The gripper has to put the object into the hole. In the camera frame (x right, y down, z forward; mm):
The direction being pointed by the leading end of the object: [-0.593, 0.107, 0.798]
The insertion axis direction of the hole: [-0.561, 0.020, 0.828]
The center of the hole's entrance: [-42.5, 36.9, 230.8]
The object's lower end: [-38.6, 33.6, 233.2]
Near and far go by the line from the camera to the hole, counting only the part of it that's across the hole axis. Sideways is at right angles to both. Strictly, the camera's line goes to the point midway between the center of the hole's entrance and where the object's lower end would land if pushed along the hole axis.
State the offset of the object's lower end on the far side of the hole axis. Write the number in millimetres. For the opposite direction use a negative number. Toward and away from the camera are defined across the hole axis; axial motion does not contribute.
+3.3
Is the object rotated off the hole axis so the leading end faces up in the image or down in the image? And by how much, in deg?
6° down
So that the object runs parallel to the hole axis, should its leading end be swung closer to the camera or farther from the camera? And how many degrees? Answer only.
1° farther
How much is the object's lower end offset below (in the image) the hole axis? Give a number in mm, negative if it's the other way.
-4.5
